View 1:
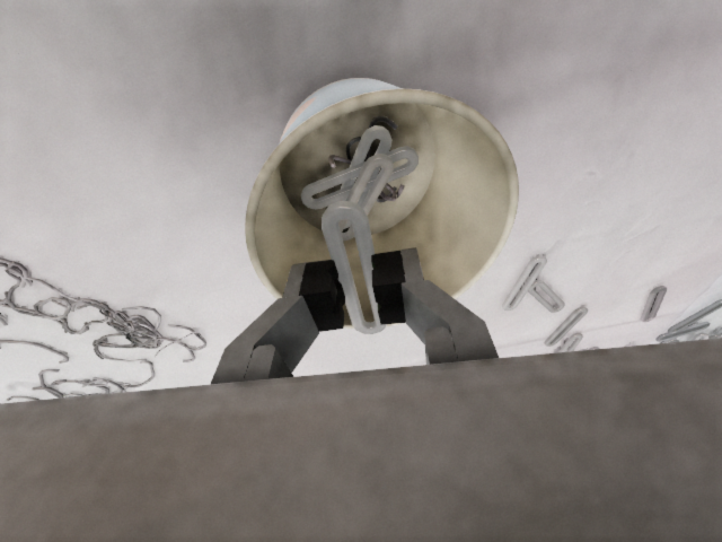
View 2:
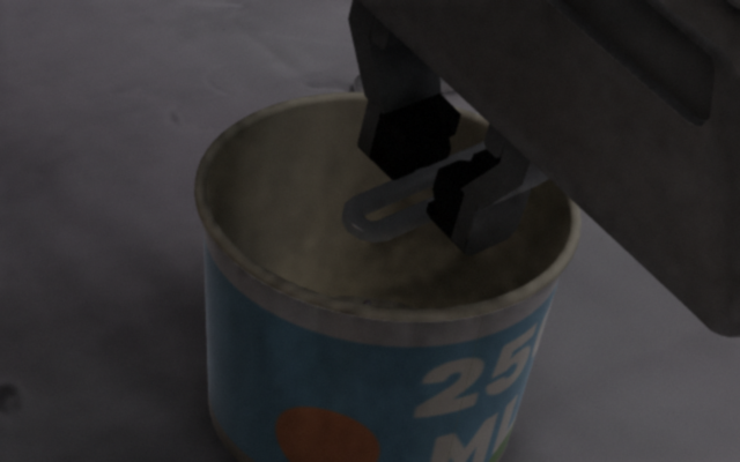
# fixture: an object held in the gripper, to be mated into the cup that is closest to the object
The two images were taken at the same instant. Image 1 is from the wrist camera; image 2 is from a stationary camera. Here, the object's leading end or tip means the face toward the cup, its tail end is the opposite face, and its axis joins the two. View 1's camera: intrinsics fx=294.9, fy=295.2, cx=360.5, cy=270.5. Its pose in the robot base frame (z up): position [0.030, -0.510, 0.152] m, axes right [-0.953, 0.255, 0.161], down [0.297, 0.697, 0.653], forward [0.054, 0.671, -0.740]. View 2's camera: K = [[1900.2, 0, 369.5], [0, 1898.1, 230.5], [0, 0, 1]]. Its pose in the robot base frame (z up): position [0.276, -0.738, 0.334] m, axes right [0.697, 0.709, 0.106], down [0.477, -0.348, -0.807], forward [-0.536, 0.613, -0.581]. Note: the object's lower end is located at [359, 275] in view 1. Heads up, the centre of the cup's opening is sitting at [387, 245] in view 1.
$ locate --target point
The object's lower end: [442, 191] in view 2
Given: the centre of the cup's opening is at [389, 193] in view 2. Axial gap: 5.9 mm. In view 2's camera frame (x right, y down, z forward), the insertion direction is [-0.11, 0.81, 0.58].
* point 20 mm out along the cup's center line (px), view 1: [402, 283]
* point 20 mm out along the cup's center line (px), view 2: [398, 125]
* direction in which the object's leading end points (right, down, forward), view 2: [-0.18, 0.70, 0.69]
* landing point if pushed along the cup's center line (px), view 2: [439, 211]
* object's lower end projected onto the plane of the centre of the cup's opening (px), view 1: [356, 265]

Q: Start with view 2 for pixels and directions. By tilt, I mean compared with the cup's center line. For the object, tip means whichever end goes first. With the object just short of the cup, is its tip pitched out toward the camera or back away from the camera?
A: Back away from the camera

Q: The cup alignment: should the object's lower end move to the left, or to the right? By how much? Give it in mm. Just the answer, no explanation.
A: 12.8 mm left

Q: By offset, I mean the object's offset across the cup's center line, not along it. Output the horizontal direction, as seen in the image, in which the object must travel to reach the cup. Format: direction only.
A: left

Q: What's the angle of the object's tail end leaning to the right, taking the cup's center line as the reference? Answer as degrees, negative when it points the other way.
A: +5

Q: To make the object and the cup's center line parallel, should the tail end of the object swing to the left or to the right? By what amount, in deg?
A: 5 deg left

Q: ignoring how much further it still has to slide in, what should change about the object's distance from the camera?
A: make it farther

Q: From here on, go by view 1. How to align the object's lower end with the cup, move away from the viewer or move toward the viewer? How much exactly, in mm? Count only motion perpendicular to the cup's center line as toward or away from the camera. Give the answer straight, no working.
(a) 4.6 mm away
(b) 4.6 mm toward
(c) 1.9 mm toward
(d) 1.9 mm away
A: b

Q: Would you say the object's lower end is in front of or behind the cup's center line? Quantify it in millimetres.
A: 4.6 mm behind
